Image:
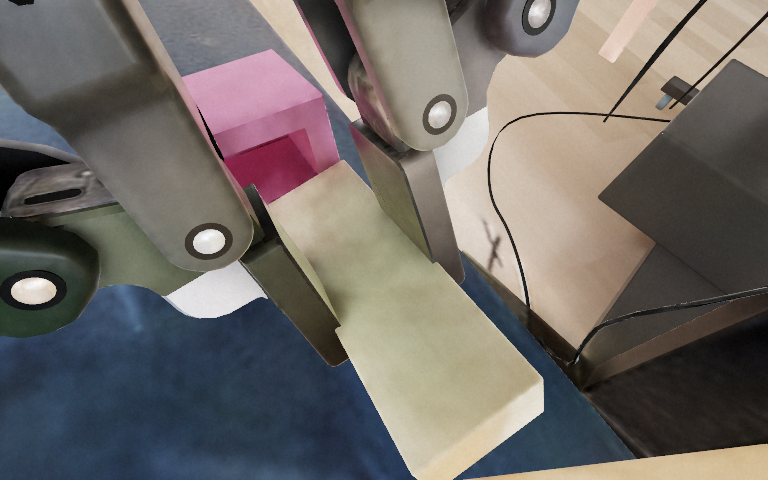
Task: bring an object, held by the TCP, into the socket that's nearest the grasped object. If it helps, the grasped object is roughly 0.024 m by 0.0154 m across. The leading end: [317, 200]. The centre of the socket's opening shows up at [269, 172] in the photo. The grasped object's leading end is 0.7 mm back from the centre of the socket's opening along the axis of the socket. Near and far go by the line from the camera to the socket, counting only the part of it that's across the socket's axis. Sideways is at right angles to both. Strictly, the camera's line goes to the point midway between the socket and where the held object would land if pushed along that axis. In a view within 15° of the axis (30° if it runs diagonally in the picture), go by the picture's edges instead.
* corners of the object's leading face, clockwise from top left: [267, 204], [343, 158], [361, 197], [293, 240]
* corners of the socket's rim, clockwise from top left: [209, 162], [305, 127], [321, 180], [236, 214]
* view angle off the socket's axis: 28°
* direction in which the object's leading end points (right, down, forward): [-0.47, -0.57, 0.67]
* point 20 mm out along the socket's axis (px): [291, 210]
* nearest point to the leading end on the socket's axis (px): [270, 173]
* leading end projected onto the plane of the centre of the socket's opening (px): [316, 199]

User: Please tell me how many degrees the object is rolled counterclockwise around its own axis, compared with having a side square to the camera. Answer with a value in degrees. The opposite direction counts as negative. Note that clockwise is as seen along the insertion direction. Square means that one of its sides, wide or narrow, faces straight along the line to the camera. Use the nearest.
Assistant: -3

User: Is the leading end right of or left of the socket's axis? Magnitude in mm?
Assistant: 7 mm right

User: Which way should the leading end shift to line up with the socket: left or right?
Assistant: left

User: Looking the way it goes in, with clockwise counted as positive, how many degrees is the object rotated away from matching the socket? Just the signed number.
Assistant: -10

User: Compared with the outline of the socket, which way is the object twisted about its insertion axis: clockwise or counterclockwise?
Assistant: It's twisted counterclockwise.

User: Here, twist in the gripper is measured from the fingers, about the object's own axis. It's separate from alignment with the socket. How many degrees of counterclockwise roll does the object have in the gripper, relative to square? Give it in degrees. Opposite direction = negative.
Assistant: 2

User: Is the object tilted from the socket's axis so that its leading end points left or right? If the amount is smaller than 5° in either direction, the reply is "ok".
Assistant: ok

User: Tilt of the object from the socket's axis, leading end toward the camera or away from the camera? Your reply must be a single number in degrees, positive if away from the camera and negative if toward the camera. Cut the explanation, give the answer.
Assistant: -3

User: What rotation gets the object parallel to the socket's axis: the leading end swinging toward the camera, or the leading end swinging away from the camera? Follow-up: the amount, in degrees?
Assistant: 3° away

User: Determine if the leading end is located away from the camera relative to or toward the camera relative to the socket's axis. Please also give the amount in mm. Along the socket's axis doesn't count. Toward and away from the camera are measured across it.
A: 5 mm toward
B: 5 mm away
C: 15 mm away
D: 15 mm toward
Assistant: C

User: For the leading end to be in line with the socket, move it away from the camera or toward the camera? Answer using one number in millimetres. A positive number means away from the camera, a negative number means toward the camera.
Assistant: -15
